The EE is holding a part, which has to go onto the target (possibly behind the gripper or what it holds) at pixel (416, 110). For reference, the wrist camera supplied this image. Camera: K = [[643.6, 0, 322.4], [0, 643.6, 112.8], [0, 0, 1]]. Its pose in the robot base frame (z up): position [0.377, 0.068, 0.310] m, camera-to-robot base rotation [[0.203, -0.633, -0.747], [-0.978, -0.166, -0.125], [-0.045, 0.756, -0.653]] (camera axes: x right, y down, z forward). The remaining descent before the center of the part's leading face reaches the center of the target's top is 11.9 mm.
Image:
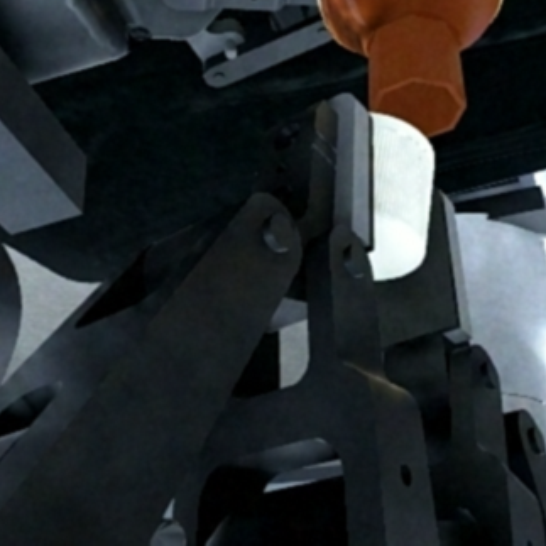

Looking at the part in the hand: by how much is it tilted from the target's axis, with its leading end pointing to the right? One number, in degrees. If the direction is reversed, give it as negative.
+8

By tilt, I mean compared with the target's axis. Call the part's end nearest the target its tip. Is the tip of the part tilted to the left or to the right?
The tip is tilted to the right.

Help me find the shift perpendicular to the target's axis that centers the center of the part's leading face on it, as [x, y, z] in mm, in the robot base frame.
[4.3, -10.3, 0.0]

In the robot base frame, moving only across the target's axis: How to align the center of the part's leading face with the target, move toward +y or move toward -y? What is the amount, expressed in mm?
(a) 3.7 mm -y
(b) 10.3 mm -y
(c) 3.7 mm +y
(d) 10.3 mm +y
b

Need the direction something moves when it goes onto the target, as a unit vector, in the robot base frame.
[0.00, 0.00, -1.00]

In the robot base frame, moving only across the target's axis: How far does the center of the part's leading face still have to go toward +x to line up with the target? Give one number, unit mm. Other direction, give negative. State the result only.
+4.3
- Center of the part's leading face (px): (371, 153)
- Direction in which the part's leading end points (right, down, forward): [0.19, -0.74, 0.64]
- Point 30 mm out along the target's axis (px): (424, 217)
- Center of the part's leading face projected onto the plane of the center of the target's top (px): (371, 114)
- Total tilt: 8°
